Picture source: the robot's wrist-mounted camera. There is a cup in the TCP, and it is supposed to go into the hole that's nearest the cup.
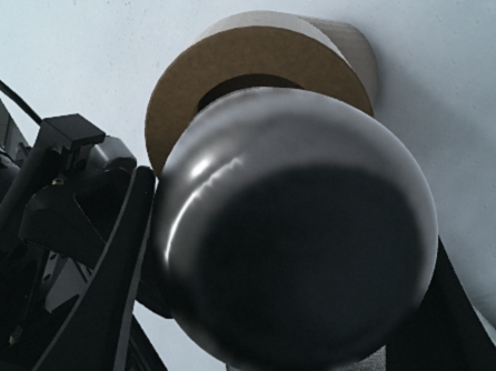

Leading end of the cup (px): (261, 176)
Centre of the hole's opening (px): (257, 145)
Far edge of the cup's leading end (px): (259, 258)
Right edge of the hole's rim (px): (331, 149)
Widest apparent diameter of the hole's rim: 146 px
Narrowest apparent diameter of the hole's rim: 132 px
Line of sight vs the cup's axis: 18 degrees
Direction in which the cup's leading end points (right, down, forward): [-0.10, -0.24, 0.97]
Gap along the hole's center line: 50.7 mm
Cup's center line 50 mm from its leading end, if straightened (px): (257, 263)
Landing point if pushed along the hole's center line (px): (263, 128)
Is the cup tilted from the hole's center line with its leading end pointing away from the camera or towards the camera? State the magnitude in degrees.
Away, 13 degrees
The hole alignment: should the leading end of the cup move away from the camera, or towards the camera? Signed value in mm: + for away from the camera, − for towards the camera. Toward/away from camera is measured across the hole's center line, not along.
9.9
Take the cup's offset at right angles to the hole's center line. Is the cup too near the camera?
Yes
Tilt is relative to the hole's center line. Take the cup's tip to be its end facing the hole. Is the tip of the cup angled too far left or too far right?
Too far left
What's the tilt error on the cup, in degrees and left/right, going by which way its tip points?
9° left
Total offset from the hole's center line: 10.2 mm
